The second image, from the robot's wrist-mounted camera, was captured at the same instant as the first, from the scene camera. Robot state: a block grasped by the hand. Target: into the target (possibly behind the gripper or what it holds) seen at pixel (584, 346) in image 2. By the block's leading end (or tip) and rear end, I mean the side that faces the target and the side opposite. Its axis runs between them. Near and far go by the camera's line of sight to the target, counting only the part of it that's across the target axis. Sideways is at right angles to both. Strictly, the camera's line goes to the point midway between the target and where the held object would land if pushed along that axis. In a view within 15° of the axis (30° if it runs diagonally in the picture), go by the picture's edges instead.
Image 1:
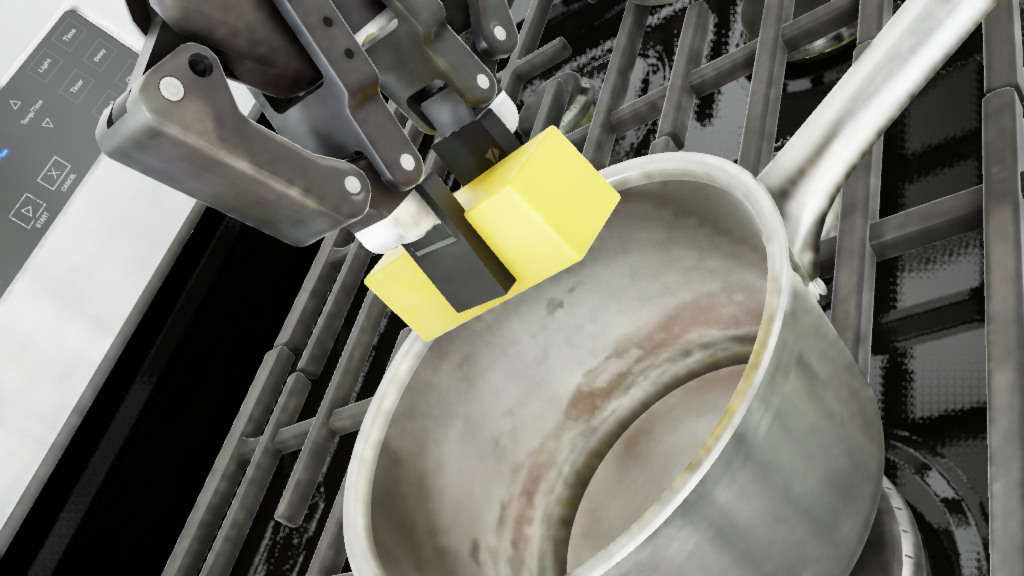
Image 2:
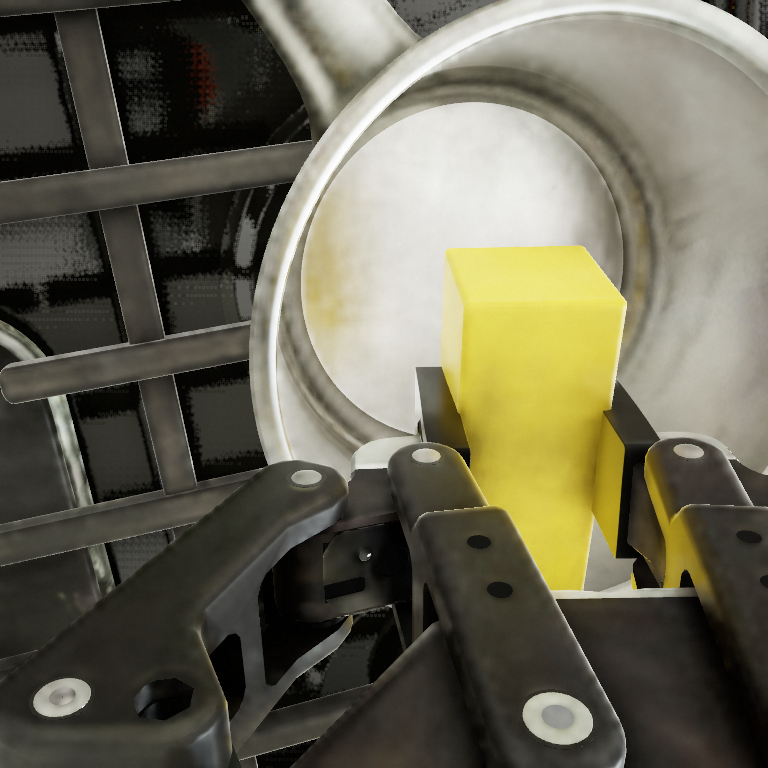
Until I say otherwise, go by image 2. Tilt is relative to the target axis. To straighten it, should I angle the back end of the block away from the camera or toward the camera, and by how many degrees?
Away from the camera, 3 degrees

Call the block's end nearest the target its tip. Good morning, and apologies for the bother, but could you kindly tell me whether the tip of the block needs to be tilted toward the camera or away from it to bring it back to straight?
Toward

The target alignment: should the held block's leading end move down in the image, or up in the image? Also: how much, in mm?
23.5 mm up

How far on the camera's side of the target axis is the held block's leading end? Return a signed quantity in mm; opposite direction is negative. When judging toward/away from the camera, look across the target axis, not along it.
13.9

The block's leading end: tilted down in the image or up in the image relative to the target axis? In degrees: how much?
14° up

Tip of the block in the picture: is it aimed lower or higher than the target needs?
higher

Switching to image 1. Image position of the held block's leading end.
(518, 275)

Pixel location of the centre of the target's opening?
(543, 368)

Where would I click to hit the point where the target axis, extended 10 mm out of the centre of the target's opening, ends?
(519, 348)

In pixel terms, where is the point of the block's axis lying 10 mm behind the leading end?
(494, 251)

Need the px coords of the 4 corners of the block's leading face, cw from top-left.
(467, 286), (623, 196), (583, 261), (426, 344)

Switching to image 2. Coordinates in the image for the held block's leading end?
(500, 416)

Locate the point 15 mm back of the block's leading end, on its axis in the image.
(514, 455)

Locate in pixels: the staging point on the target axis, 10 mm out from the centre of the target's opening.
(605, 360)

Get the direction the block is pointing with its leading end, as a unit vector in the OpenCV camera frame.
[-0.06, -0.48, 0.87]

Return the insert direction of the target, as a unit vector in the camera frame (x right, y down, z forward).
[-0.25, -0.33, 0.91]

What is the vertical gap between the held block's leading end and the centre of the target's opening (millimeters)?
13.1

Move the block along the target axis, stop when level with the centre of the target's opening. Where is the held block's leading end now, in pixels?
(478, 395)

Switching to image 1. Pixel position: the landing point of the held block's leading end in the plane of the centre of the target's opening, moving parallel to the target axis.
(548, 301)

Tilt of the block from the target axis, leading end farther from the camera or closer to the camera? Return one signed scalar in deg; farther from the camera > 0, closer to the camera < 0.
-14

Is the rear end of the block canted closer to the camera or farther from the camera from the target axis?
farther
